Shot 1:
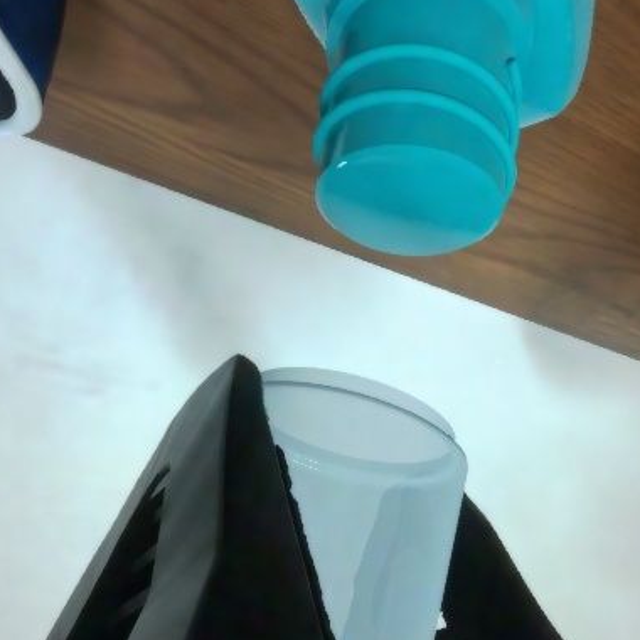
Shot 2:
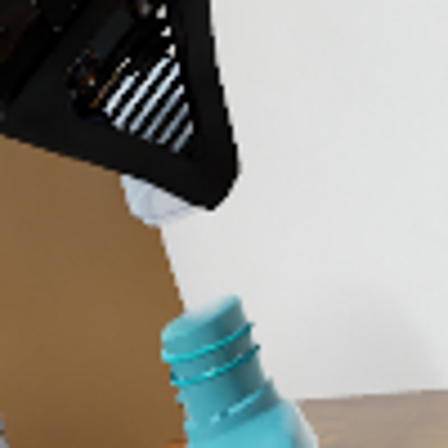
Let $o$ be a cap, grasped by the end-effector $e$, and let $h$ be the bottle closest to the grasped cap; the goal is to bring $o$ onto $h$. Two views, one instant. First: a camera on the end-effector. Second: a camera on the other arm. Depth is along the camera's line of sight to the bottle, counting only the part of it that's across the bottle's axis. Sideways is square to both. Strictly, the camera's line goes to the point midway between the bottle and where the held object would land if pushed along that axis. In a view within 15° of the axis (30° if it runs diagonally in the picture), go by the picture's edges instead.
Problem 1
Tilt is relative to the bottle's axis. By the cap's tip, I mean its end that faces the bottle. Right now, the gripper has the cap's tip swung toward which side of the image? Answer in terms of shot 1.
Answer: Right
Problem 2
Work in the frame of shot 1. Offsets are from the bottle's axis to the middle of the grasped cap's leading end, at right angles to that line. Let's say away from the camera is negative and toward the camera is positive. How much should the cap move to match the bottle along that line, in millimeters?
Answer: +5 mm
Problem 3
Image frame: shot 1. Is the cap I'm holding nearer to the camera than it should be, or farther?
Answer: It's farther than it should be.
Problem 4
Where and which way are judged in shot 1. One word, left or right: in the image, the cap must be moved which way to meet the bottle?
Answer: right
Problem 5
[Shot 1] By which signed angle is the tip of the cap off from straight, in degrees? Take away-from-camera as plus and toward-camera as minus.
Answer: +12.4°
